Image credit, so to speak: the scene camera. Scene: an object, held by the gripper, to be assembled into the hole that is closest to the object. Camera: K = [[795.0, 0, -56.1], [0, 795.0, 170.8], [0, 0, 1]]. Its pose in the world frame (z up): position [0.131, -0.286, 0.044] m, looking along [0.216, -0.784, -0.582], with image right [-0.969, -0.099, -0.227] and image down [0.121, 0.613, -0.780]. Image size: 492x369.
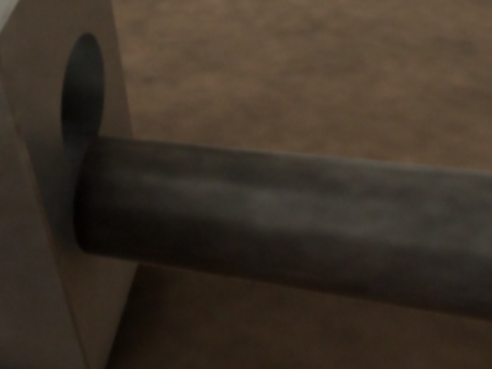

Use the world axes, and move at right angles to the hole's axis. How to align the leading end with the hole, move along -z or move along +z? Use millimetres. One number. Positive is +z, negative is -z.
16
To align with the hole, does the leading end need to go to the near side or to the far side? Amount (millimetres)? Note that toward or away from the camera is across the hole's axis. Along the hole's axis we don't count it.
Near side, 6 mm
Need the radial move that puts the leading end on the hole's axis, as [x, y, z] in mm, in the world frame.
[-1.5, -4.0, 15.9]
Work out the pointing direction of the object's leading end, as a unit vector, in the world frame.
[0.93, -0.36, 0.01]
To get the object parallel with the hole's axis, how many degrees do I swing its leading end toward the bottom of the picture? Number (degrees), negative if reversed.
1.3
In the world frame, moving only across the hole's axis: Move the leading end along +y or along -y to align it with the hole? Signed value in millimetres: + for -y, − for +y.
4
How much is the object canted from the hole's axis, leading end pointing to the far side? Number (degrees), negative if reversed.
0.6
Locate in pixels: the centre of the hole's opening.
[84, 99]
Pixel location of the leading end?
[93, 193]
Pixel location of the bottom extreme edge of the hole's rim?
[78, 166]
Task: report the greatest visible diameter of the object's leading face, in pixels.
121 px
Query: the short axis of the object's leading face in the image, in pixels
38 px
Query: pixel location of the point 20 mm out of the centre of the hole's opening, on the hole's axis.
[214, 106]
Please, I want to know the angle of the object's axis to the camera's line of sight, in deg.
72.2°
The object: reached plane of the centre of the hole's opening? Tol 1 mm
Yes
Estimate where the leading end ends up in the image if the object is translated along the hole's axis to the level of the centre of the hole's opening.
[88, 193]
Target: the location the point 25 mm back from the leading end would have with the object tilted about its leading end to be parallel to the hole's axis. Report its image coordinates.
[252, 211]
